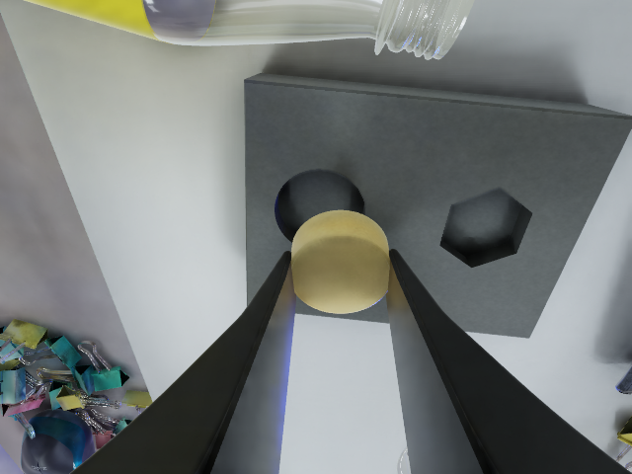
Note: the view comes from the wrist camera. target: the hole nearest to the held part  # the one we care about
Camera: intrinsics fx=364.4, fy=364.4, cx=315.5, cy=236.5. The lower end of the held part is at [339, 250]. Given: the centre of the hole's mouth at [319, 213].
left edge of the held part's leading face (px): [292, 248]
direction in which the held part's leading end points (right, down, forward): [0.04, -0.58, 0.82]
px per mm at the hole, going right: 2.7
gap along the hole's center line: 17 mm
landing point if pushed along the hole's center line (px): [340, 228]

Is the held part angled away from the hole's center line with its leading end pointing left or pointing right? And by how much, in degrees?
2 degrees left

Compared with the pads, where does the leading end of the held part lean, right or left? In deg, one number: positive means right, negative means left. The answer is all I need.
0

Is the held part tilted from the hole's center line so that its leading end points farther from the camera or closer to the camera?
closer

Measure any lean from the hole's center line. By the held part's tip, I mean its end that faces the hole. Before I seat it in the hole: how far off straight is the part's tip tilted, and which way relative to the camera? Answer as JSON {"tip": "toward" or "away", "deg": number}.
{"tip": "toward", "deg": 7}

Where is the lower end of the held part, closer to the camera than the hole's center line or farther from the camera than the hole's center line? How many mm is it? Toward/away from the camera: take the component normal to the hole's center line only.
6 mm farther
